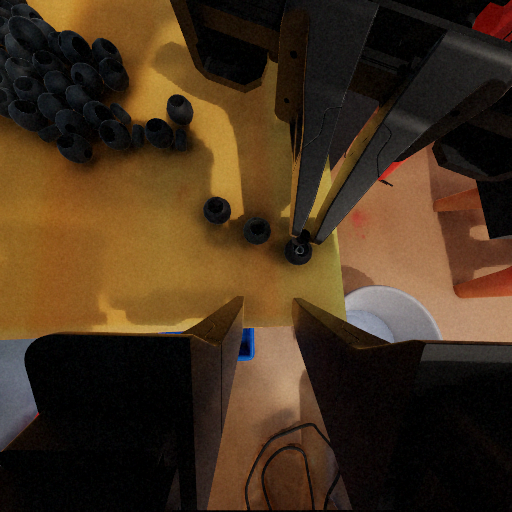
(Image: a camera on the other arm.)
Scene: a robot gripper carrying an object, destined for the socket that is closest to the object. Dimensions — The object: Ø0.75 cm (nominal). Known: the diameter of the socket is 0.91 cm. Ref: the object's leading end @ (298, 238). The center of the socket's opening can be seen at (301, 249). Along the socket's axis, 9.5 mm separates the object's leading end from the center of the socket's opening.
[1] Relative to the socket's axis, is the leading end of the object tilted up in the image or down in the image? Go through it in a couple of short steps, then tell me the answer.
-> Leading end at (298, 238)
10 mm back along its center line: (302, 237)
If it were straight, that would be at (303, 233)
The difference has a component of 3.2 px down in the image
At about 1.92 px/mm, that's 3.2 / 1.92 = 1.7 mm
Its tail end leans asin(1.7 / 10) = 10° that way, so its leading end points up in the image
Answer: Up
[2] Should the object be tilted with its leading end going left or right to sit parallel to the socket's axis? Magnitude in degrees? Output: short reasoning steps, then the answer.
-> Leading end at (298, 238)
10 mm back along its center line: (302, 237)
If it were straight, that would be at (303, 233)
The difference has a component of 1.5 px left
At about 1.95 px/mm, that's 1.5 / 1.95 = 0.8 mm
Its tail end leans asin(0.8 / 10) = 5° that way, so its leading end points right
Answer: 5° left
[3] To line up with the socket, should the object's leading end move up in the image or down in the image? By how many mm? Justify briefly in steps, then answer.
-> Leading end at (298, 238), socket at (301, 249)
Gap along the axis ≈ 9.5 mm
Pushed straight in, it lands at (294, 242)
Its miss has a component of 6.2 px up in the image
Scale that way ≈ 1.62 px/mm
Offset = 6.2 / 1.62 = 3.8 mm
Answer: 3.8 mm down
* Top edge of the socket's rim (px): (300, 241)
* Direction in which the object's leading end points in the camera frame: [0.03, 0.00, 1.00]
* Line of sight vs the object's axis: 12°
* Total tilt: 11°
